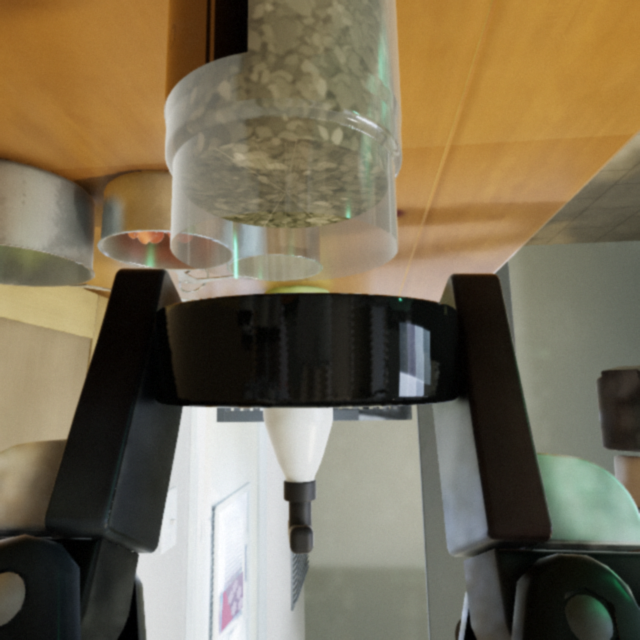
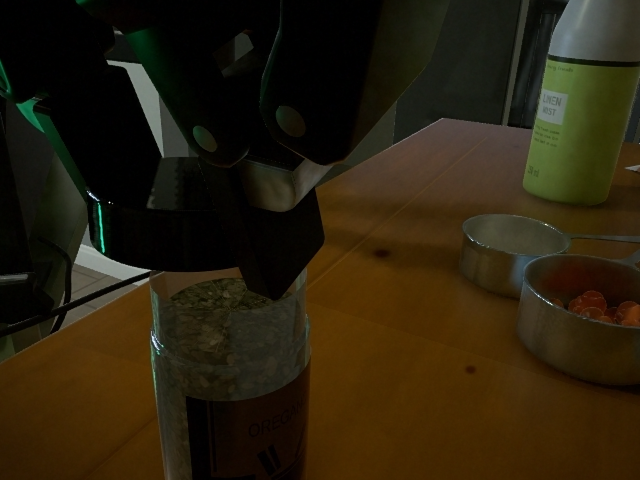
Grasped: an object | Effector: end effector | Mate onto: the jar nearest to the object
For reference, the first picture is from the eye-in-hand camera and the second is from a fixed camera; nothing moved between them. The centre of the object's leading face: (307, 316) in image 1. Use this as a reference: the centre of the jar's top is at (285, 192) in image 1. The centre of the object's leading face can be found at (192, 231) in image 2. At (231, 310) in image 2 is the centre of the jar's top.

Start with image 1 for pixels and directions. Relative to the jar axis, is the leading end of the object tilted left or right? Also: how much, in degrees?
0 deg
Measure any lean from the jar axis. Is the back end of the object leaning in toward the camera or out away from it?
away
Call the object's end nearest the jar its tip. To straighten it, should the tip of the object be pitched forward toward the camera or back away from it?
The tip should be pitched back away from the camera.
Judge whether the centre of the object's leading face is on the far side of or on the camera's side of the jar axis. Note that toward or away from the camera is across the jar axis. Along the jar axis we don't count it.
camera's side
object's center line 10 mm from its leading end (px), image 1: (308, 381)
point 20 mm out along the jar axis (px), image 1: (286, 300)
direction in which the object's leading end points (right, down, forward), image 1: [-0.01, -0.99, 0.12]
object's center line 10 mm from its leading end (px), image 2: (192, 191)
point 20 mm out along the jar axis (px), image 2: (228, 241)
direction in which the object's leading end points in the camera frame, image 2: [-0.07, 0.92, 0.38]
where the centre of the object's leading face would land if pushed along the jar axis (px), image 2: (198, 319)
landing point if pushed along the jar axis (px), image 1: (305, 171)
